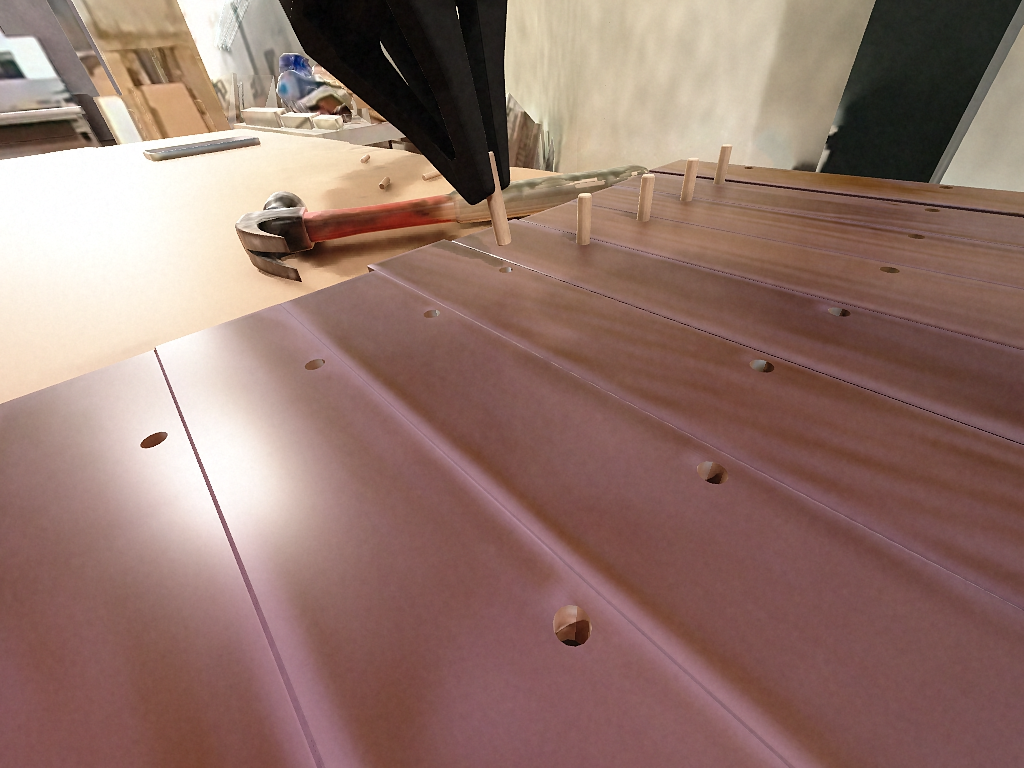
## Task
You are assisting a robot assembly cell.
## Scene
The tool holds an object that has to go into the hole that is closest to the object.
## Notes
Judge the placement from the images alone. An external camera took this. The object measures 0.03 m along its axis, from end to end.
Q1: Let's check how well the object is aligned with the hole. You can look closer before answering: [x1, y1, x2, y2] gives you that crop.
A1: [430, 170, 550, 290]
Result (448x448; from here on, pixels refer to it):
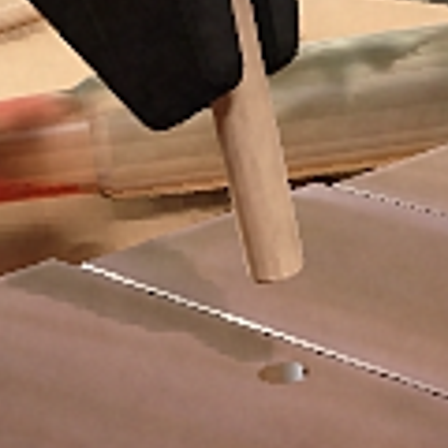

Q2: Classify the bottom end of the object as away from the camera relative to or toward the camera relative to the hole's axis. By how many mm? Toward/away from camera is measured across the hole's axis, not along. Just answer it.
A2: Toward, 0.8 mm

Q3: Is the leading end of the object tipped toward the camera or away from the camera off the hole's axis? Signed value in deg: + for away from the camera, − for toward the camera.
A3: -2

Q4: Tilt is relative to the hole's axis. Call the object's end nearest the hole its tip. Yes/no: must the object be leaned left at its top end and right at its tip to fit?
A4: no

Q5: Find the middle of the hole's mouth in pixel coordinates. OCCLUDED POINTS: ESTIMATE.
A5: x=283, y=373

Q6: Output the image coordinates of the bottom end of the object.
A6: x=277, y=275

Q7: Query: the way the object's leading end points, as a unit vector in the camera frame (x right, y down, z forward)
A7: [0.20, 0.79, 0.58]

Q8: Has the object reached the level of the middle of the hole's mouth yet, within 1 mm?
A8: No

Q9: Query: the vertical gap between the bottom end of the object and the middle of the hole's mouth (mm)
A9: 10.5 mm

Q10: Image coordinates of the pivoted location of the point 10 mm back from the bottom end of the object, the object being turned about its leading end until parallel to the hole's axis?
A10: x=269, y=170

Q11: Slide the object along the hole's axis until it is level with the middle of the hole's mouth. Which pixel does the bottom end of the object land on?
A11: x=285, y=375
